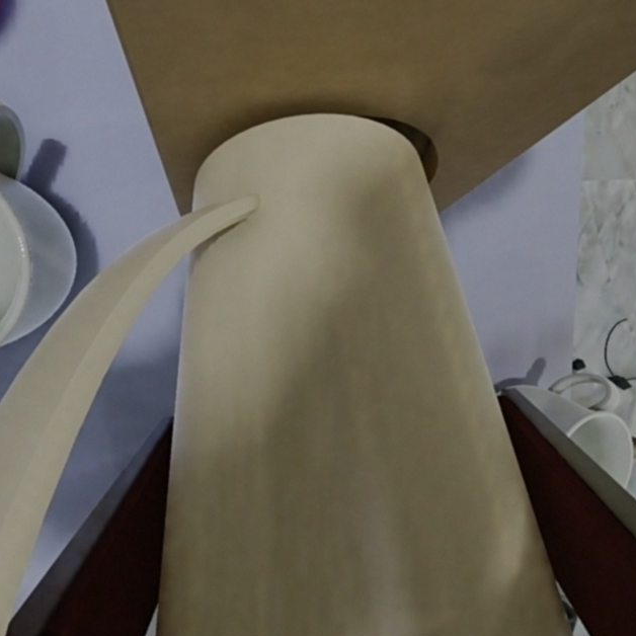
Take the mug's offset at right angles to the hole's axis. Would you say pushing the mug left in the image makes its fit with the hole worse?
Yes

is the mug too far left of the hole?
yes

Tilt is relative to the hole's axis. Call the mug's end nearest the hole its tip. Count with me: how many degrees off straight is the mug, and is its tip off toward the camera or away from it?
2 degrees, away from the camera.

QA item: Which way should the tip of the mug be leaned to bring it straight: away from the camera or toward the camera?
The tip should be leaned 2° toward the camera.

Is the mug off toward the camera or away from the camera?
toward the camera
